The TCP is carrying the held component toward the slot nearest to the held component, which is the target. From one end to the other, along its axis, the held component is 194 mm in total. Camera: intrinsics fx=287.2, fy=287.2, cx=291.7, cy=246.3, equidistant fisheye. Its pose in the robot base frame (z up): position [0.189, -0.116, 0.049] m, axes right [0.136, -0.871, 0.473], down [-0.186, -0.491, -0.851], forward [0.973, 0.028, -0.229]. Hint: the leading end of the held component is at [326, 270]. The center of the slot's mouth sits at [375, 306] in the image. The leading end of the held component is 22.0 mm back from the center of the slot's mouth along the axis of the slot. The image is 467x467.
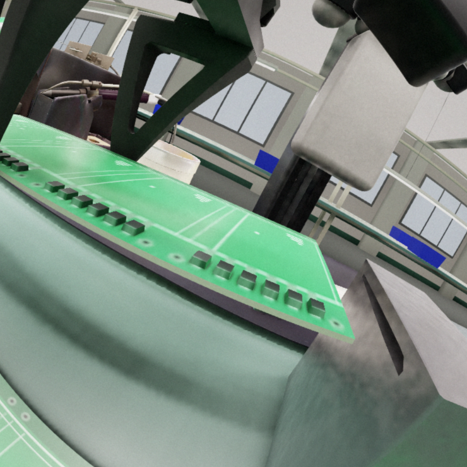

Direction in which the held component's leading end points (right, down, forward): [0.91, 0.40, 0.12]
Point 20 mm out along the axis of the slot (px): [325, 279]
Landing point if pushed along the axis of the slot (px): [384, 302]
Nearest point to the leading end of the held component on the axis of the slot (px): [320, 276]
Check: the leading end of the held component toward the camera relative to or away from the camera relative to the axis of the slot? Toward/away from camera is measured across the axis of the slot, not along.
Toward
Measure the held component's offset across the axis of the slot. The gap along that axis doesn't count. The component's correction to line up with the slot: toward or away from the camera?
Away
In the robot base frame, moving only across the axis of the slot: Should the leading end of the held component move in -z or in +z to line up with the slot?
-z
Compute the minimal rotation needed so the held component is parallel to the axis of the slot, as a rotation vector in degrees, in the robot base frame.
[4, 0, -9]
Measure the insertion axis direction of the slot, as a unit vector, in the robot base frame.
[0.00, -1.00, 0.00]
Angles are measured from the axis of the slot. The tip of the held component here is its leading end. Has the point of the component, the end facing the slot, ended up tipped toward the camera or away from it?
Away from it
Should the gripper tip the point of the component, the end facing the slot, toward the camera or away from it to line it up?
Toward the camera
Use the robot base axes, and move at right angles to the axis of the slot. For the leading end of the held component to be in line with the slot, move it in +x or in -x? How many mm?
6 mm +x
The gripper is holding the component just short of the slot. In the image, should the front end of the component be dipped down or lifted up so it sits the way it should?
down
